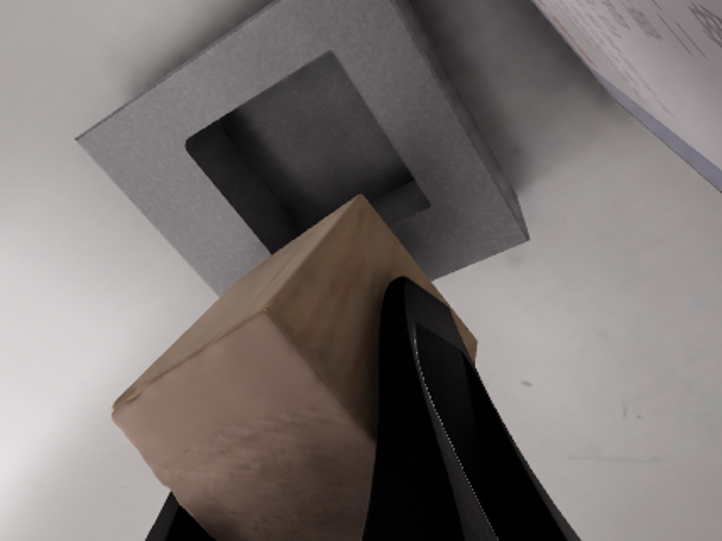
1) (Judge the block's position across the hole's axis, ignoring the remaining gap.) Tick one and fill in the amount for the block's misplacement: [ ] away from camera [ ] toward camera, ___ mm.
Away from camera, 31 mm

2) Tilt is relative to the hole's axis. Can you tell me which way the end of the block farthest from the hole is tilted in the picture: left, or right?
Left

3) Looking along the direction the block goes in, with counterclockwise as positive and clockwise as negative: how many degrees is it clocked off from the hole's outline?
8.9°

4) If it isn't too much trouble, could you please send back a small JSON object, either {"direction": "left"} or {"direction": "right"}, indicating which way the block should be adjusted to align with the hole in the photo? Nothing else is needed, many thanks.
{"direction": "left"}

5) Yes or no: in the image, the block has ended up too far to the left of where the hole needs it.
No

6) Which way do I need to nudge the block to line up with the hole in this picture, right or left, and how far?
Left, 27 mm

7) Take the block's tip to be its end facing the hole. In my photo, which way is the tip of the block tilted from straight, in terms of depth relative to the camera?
Away from the camera

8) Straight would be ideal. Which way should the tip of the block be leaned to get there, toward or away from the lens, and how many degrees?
Toward the lens, 3.7°

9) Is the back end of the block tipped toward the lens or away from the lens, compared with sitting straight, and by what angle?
Toward the lens, 3.7°
